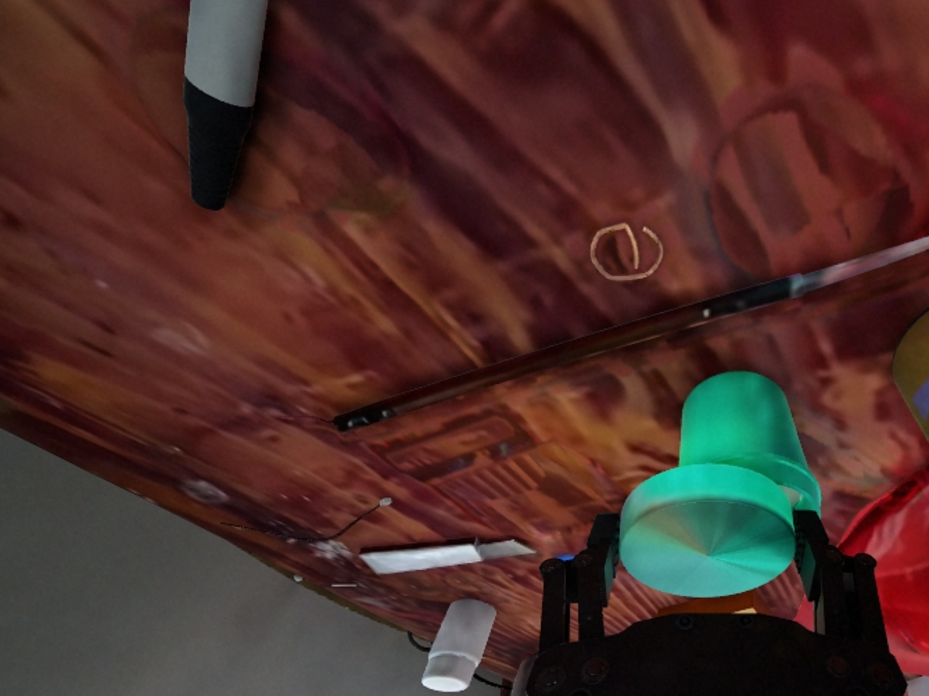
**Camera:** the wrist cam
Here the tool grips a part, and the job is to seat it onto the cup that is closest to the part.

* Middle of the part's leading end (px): x=706, y=521
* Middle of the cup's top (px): x=748, y=526
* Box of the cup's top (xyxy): [676, 478, 821, 564]
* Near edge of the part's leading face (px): x=699, y=463
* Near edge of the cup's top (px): x=746, y=477
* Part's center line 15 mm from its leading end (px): x=708, y=555
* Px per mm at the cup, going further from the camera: 1.4
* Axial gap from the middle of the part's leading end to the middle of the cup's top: 3.5 mm
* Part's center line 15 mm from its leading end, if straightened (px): x=707, y=555
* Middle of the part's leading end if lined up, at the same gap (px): x=748, y=533
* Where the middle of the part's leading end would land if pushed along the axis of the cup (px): x=706, y=513

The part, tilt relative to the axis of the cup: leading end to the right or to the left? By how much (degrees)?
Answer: 0°

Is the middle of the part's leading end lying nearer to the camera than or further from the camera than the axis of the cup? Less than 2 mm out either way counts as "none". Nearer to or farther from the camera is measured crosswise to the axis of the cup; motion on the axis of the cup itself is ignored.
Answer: Nearer

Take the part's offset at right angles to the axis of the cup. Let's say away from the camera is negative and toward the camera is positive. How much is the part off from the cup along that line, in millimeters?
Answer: +10.3 mm

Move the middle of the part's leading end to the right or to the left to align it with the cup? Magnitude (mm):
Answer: Right, 16.4 mm

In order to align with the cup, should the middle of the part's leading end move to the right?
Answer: Yes
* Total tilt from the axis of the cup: 1°
